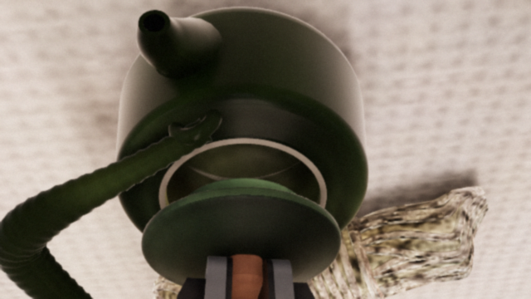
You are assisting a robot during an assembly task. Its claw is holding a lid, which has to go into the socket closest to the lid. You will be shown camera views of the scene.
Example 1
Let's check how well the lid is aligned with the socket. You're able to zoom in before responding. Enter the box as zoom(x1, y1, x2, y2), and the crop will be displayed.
zoom(100, 39, 360, 299)
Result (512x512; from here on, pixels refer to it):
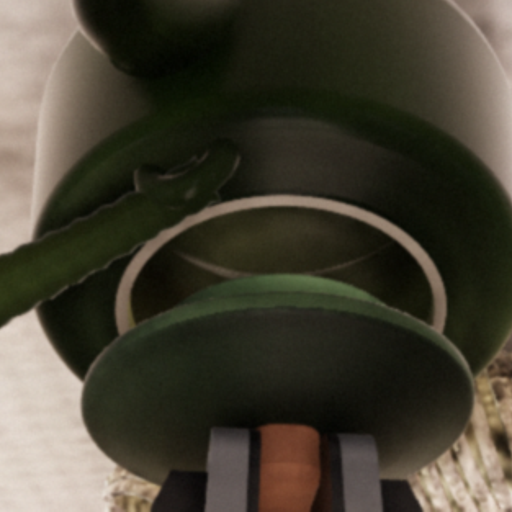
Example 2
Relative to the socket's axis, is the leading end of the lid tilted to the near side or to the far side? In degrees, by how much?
Near side, 7°
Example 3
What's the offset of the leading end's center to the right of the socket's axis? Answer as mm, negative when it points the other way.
0
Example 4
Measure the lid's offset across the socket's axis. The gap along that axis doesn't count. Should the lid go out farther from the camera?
No
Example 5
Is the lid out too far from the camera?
Yes
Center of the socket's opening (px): [282, 323]
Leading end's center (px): [280, 351]
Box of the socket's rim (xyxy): [128, 207, 433, 413]
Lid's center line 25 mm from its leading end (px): [281, 495]
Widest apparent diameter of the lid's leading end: 252 px
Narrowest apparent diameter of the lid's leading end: 141 px
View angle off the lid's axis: 57°
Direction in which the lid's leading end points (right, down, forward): [-0.05, -0.74, 0.67]
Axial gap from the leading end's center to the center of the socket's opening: 6 mm
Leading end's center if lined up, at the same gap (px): [282, 348]
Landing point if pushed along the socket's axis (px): [280, 325]
